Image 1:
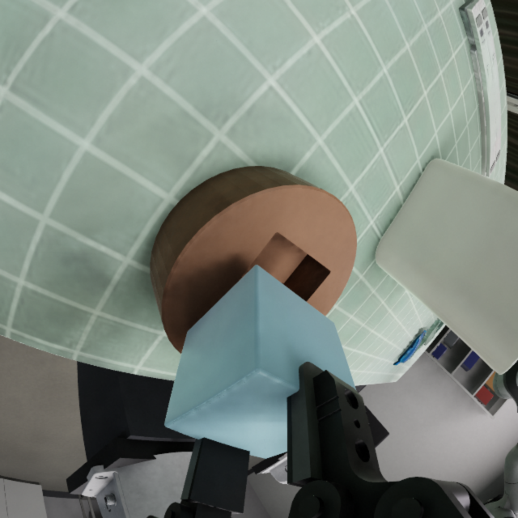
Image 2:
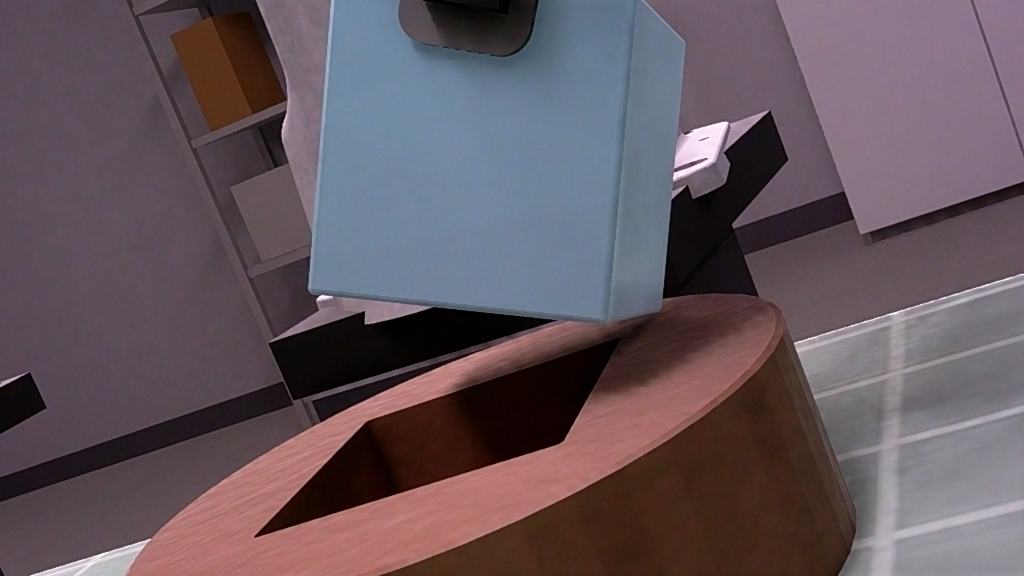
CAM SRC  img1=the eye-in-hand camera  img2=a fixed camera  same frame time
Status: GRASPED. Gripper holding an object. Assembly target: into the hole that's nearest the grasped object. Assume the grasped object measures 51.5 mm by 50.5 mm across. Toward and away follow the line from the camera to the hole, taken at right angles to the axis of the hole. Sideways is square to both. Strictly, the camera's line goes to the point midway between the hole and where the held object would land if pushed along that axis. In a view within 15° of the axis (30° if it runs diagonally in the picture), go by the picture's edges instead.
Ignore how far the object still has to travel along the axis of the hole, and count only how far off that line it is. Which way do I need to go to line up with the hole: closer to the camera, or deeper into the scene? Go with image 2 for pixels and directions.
Closer to the camera.
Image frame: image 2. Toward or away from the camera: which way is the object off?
Away from the camera
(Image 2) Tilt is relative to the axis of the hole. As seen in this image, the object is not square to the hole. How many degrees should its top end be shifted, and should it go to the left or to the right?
27 degrees, to the left
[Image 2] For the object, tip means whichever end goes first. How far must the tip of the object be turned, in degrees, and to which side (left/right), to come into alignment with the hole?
27 degrees, right
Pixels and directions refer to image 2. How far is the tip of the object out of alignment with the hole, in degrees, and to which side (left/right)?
27 degrees, left
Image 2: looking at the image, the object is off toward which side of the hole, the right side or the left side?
the right side
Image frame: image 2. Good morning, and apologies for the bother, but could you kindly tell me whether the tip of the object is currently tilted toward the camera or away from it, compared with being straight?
Toward
